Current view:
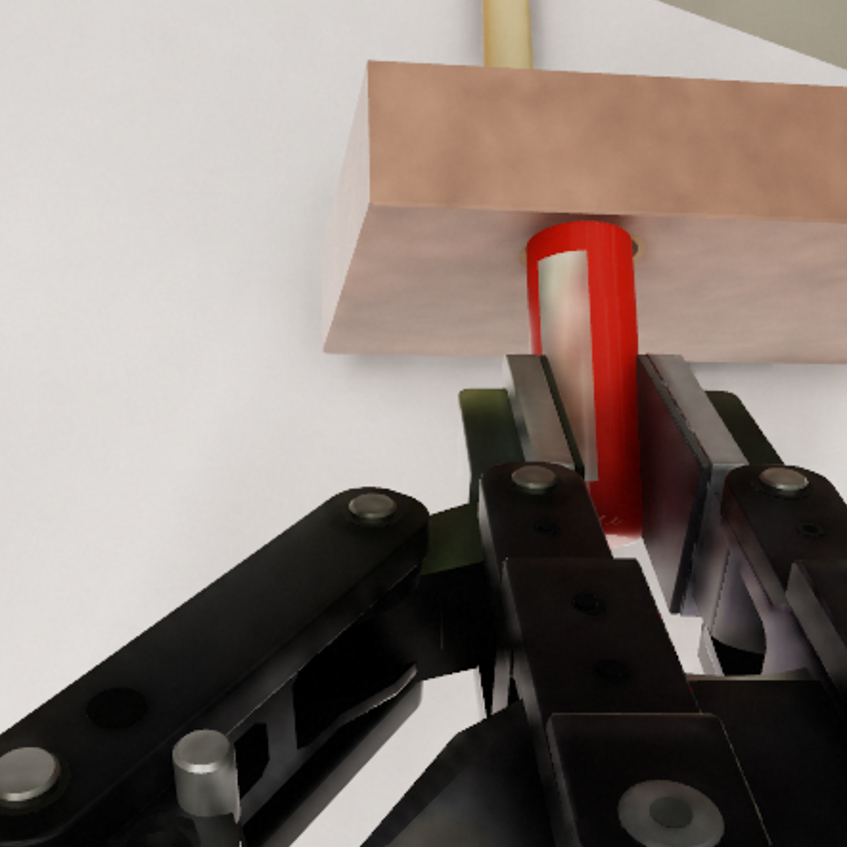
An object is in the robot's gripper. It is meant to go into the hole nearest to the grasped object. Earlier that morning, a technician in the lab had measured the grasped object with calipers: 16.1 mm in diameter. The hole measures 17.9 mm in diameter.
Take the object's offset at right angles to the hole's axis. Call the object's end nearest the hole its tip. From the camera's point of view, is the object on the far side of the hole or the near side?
The near side
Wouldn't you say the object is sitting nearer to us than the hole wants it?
Yes
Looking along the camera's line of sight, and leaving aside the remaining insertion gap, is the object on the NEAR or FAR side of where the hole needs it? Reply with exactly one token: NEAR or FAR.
NEAR
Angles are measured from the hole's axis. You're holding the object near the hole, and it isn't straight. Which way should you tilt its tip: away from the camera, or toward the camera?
toward
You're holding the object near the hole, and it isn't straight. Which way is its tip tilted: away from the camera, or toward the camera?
away
